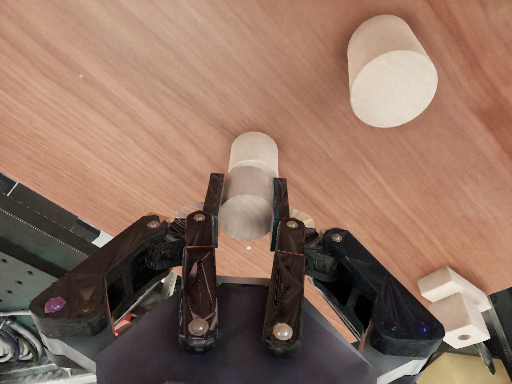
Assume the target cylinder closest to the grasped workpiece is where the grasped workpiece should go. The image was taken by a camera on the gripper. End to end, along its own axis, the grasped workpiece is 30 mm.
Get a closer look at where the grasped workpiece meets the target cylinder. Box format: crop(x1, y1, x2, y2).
crop(180, 130, 300, 250)
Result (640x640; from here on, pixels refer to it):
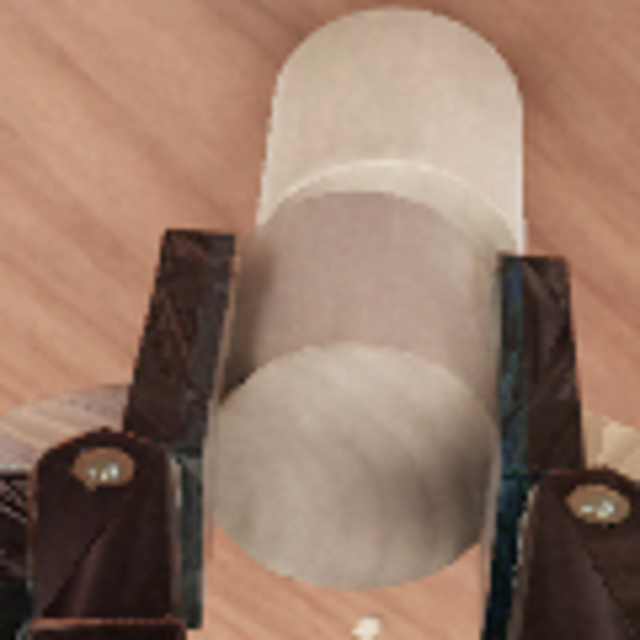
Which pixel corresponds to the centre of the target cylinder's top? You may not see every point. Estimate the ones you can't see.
[388, 273]
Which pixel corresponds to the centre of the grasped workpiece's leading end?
[359, 307]
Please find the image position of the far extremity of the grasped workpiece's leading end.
[353, 418]
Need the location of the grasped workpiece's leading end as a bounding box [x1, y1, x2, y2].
[224, 188, 495, 417]
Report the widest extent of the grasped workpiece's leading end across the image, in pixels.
271
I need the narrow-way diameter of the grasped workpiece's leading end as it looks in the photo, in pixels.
227
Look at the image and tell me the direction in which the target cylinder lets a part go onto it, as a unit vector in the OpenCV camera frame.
[0.03, -0.67, 0.75]
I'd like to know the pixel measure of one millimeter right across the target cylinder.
9.4
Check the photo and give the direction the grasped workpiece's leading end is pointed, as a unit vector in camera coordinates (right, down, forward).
[0.01, -0.53, 0.85]
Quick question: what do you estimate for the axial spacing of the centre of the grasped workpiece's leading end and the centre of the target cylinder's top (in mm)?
3
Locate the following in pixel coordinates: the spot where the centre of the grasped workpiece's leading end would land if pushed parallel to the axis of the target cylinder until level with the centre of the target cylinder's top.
[360, 290]
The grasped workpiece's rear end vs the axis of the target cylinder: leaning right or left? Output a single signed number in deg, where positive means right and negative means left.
1
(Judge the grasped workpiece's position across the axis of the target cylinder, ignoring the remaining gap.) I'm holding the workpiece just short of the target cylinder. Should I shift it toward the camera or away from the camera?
I should shift it toward the camera.
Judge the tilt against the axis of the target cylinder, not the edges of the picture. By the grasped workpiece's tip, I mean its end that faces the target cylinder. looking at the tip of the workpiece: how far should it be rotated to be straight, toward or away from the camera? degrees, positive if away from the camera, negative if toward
-10°
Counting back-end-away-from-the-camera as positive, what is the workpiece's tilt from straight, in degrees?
-10 degrees
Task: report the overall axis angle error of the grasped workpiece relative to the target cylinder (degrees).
10
